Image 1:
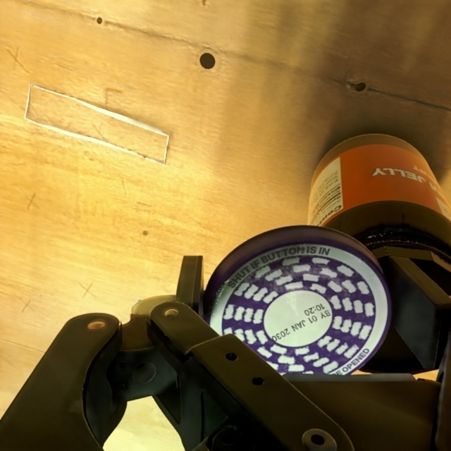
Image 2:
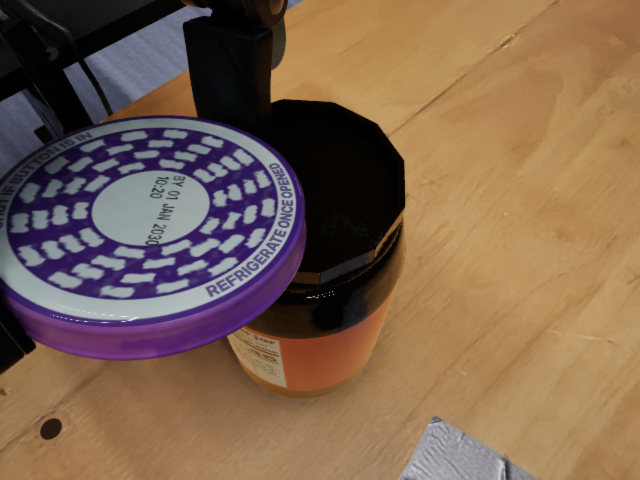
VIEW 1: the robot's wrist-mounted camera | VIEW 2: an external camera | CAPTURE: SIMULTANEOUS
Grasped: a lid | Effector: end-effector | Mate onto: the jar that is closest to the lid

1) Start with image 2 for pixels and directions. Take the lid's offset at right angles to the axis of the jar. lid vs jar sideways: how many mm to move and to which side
36.8 mm, right

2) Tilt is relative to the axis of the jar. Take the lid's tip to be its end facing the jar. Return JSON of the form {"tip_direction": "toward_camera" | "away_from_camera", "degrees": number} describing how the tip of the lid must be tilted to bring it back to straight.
{"tip_direction": "away_from_camera", "degrees": 11.9}

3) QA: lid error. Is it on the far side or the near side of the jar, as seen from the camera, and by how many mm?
Near side, 16.0 mm

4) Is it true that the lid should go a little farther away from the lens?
Yes

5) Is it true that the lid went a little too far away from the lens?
No

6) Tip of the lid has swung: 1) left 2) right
1

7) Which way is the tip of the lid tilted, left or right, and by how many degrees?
Left, 8.0 degrees
